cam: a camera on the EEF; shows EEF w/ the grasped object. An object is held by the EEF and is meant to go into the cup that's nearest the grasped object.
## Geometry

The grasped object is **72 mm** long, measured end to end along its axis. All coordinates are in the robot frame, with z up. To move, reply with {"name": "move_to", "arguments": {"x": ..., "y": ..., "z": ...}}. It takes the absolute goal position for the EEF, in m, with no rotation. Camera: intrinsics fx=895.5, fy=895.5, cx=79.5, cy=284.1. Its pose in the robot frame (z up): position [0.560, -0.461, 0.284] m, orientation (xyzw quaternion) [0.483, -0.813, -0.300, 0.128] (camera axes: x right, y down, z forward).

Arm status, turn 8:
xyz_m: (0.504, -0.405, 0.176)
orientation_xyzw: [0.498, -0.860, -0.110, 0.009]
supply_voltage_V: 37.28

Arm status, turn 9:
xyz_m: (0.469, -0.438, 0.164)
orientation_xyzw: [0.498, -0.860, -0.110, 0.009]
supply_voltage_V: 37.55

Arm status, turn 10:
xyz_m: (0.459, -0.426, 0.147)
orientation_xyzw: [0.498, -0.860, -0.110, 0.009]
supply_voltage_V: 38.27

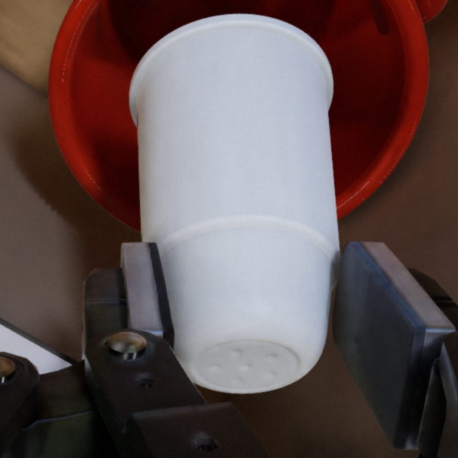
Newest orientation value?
[0.498, -0.860, -0.110, 0.009]

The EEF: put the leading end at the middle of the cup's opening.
{"name": "move_to", "arguments": {"x": 0.452, "y": -0.424, "z": 0.138}}
